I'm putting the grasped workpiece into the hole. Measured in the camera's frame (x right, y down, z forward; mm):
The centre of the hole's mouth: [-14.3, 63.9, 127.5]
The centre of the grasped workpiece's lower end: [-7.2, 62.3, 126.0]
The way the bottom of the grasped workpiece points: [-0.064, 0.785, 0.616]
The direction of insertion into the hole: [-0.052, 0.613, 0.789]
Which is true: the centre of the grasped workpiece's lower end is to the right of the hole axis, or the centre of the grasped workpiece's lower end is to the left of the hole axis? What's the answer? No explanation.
Right

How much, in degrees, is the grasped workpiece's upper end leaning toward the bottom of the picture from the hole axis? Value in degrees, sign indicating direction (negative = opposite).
-14.0

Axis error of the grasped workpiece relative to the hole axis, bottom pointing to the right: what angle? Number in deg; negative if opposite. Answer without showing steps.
-0.8
